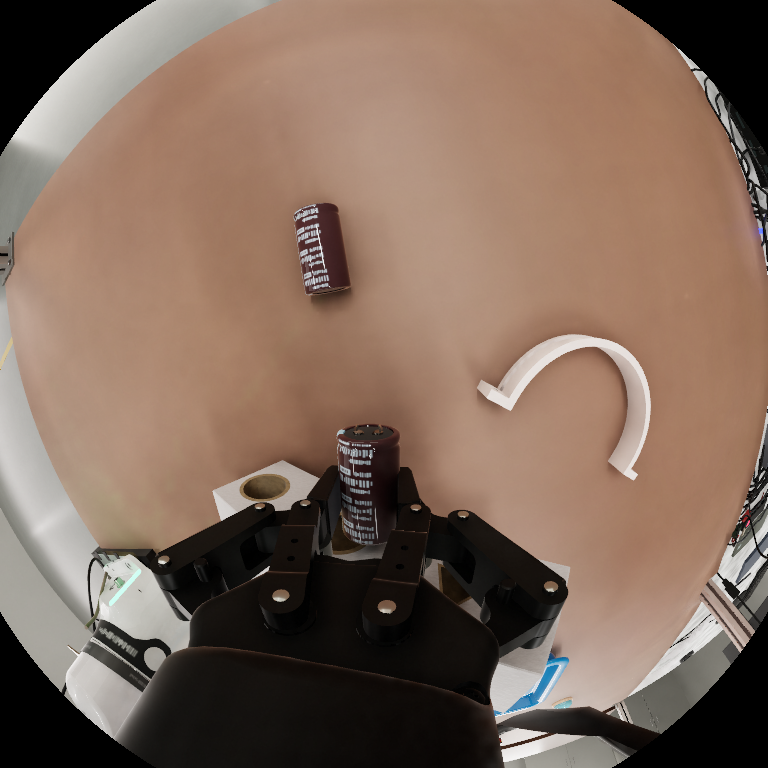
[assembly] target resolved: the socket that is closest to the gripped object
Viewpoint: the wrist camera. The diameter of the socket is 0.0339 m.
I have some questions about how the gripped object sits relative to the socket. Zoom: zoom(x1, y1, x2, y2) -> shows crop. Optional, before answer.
zoom(270, 380, 480, 590)
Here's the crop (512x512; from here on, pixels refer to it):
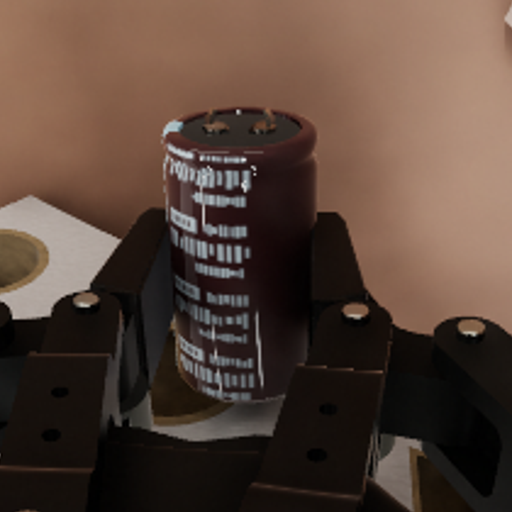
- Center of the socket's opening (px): [170, 370]
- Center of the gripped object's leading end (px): [246, 364]
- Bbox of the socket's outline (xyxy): [102, 329, 238, 416]
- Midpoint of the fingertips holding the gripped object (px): [243, 254]
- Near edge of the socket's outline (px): [170, 416]
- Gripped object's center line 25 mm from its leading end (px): [243, 275]
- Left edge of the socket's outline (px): [102, 370]
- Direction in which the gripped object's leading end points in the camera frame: [0.01, 0.99, 0.15]
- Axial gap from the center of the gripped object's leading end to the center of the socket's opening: 6.5 mm
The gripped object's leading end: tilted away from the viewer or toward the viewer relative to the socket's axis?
Toward
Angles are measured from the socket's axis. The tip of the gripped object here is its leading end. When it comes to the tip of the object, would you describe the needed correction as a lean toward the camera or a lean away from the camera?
Away
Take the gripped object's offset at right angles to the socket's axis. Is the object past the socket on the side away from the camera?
No
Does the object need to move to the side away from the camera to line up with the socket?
Yes
